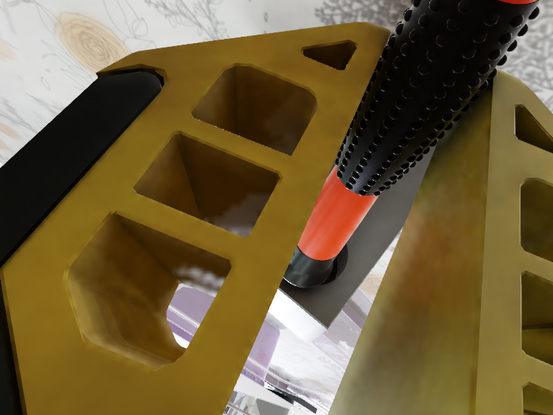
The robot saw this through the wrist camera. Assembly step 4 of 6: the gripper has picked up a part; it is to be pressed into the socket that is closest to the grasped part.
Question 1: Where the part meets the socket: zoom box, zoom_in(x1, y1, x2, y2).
zoom_in(240, 170, 420, 350)
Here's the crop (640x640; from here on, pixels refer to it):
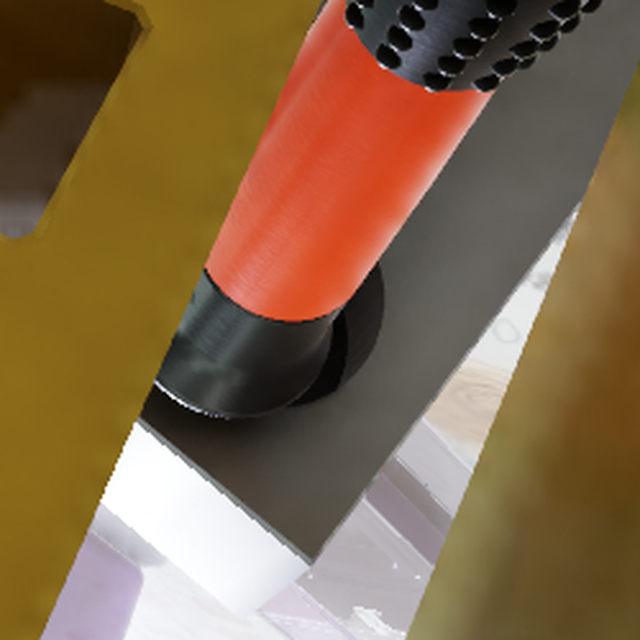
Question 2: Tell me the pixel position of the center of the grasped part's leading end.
(224, 323)
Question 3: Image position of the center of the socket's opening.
(263, 287)
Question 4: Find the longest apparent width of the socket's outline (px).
251
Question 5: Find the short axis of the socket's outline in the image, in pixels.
229
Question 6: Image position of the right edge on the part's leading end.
(324, 329)
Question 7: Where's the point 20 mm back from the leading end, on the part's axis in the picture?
(293, 220)
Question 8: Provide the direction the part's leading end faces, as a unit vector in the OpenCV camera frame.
[-0.18, 0.44, 0.88]
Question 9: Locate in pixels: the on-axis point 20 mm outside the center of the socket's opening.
(324, 191)
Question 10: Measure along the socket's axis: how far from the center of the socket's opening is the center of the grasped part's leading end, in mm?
1.4 mm
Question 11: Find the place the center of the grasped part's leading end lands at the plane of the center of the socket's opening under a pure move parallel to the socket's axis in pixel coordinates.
(221, 329)
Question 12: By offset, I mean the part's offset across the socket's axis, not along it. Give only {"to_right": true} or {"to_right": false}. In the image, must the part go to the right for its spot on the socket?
{"to_right": true}
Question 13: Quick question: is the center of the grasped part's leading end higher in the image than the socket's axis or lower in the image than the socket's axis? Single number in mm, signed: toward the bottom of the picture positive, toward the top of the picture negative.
3.6
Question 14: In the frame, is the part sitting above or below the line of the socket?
Below
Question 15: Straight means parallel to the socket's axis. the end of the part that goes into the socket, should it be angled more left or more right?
right
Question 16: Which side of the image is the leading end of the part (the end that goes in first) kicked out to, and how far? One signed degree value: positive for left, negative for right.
2°
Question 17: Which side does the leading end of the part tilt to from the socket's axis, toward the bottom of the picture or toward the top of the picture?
Down
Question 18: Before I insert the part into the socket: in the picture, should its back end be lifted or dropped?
Dropped
